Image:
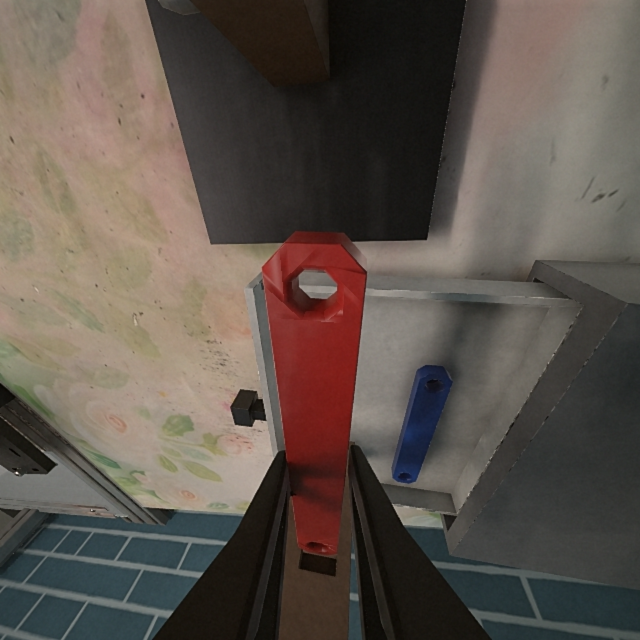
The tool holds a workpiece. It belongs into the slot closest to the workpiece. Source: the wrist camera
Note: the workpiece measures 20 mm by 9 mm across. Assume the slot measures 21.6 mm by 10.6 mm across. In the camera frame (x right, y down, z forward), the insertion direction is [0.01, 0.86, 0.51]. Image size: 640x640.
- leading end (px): x=318, y=542
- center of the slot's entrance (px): x=318, y=560
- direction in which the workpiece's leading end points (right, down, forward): [0.00, 0.85, 0.53]
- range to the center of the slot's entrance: 20.1 cm
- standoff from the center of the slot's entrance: 26.2 mm
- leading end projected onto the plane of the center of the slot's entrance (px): x=319, y=560
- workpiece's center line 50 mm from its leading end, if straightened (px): x=317, y=495
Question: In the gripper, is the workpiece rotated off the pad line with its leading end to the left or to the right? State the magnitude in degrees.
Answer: 0.0°
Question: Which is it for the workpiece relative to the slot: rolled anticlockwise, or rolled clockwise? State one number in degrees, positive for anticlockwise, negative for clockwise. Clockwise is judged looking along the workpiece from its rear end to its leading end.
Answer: +0.9
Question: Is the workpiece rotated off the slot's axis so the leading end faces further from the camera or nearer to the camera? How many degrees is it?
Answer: further, 1.6°
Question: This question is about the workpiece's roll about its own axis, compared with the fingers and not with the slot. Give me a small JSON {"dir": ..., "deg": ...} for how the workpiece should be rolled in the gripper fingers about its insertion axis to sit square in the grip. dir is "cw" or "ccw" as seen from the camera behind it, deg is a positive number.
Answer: {"dir": "ccw", "deg": 8.5}
